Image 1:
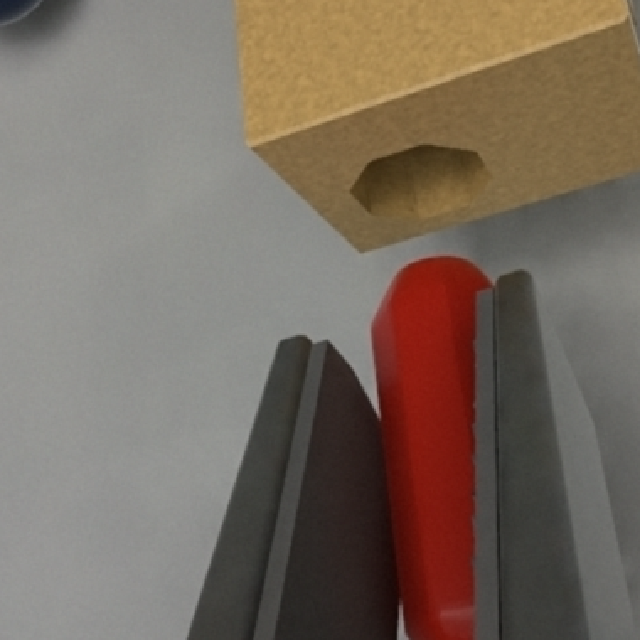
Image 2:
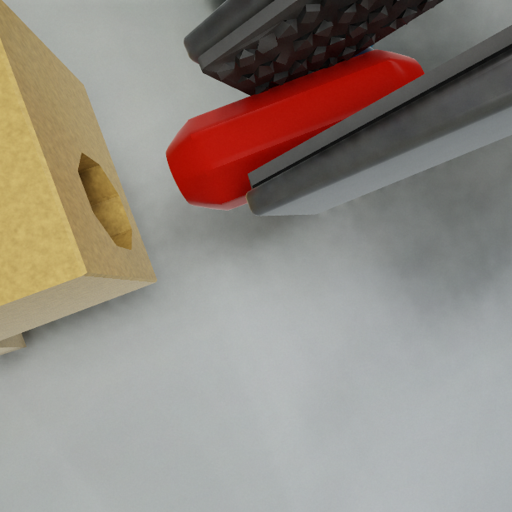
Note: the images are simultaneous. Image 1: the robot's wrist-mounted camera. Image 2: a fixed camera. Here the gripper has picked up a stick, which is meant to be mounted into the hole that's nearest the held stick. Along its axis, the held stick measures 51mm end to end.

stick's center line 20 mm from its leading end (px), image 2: (275, 141)

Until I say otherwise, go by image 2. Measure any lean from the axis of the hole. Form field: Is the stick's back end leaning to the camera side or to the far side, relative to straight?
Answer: The back end leans 3° to the camera side.
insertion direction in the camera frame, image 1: [-0.14, -0.91, 0.40]
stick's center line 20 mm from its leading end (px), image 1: (456, 419)
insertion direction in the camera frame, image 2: [-0.93, 0.36, -0.10]
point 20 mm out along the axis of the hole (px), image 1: (442, 318)
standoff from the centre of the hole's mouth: 14 mm
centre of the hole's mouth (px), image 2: (107, 203)
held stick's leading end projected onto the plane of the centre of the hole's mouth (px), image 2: (107, 203)

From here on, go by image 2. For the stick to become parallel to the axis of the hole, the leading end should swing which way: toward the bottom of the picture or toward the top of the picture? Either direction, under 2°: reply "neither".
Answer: neither
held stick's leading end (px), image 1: (435, 276)
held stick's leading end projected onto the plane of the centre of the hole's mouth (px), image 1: (421, 184)
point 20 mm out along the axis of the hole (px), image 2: (208, 168)
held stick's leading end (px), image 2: (178, 178)
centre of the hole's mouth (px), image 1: (421, 184)
